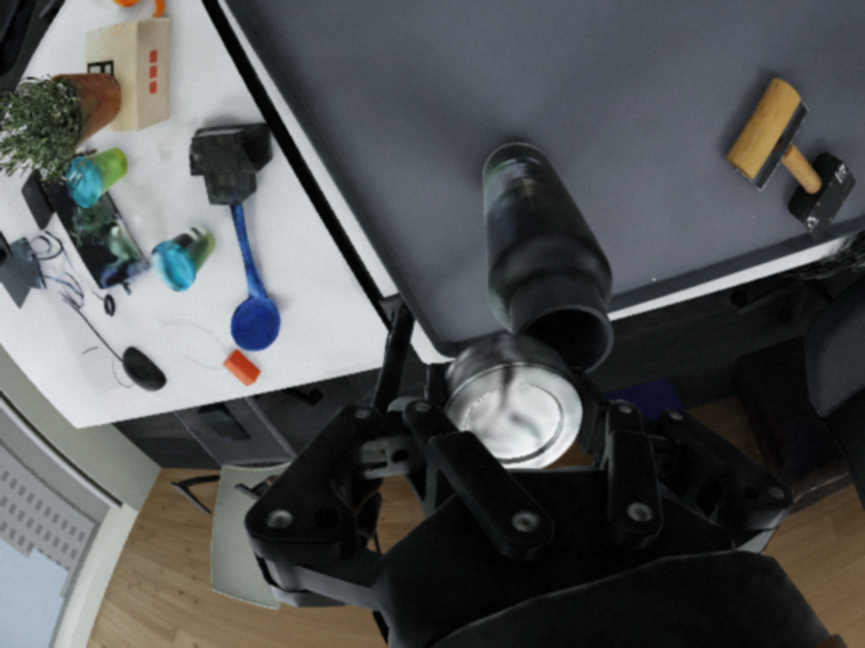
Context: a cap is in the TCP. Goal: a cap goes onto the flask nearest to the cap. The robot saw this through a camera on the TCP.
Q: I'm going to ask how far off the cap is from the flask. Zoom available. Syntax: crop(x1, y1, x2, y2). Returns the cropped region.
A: crop(360, 200, 760, 600)
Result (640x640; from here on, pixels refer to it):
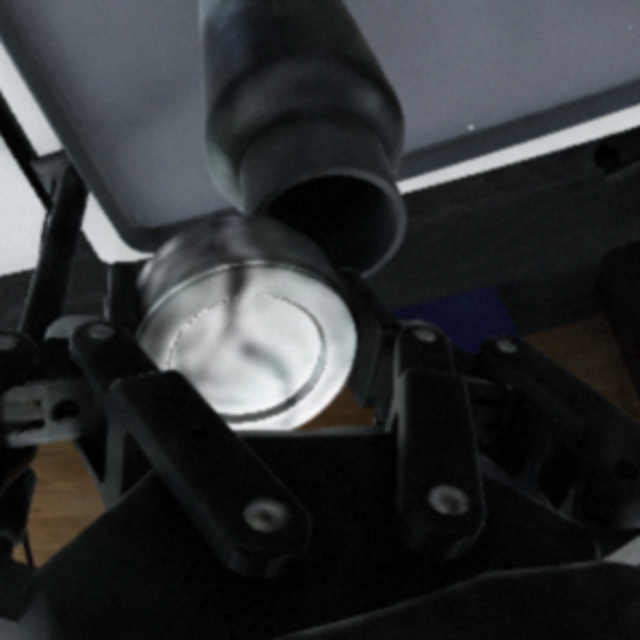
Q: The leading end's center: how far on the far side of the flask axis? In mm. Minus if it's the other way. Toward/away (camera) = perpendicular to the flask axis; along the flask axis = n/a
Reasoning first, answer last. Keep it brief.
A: Leading end at (235, 310), flask at (327, 234)
Gap along the axis ≈ 22.6 mm
Pushed straight on, it lands at (232, 251)
Its miss has a component of 2.6 px away from the camera
Scale that way ≈ 2.5 px/mm
Offset = 2.6 / 2.5 = 1.0 mm
So: 1.0
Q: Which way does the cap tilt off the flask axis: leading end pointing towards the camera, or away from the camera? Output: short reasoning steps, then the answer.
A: Leading end at (235, 310)
20 mm back along its center line: (246, 355)
If it were straight, that would be at (237, 371)
The difference has a component of 12.0 px towards the camera
At about 2.41 px/mm, that's 12.0 / 2.41 = 5.0 mm
Its rear end leans asin(5.0 / 20) = 14° that way, so its leading end points away from the camera
So: away
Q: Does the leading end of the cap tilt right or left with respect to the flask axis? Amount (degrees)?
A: left, 8°
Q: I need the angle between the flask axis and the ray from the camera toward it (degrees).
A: 44°
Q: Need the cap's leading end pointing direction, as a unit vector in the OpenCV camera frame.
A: [0.03, -0.39, 0.92]
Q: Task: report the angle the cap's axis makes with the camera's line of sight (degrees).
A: 34°
